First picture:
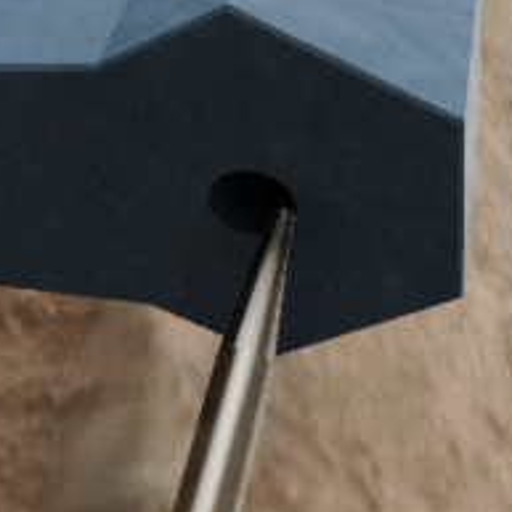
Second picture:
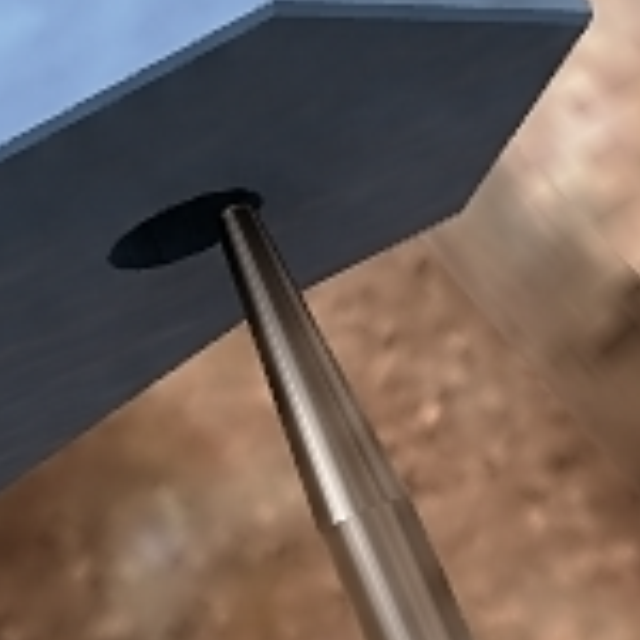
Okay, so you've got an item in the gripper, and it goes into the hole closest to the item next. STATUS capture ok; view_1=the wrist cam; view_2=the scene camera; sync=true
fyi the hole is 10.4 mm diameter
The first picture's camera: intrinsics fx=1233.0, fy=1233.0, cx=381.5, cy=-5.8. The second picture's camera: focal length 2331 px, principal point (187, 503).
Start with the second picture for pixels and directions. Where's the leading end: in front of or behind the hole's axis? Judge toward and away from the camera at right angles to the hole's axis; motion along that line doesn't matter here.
in front
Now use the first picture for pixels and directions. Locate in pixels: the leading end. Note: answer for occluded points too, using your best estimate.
(282, 213)
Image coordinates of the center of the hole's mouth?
(252, 204)
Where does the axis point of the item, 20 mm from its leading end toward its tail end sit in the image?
(245, 359)
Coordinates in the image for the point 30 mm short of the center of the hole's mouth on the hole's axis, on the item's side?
(187, 432)
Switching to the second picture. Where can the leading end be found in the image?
(231, 209)
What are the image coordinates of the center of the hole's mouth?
(185, 230)
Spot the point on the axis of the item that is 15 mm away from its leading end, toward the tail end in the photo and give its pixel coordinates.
(328, 430)
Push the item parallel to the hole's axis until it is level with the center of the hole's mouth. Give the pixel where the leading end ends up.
(227, 201)
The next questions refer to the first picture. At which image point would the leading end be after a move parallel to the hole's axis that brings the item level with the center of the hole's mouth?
(283, 209)
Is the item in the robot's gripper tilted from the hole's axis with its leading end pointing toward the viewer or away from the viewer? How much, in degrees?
1° toward
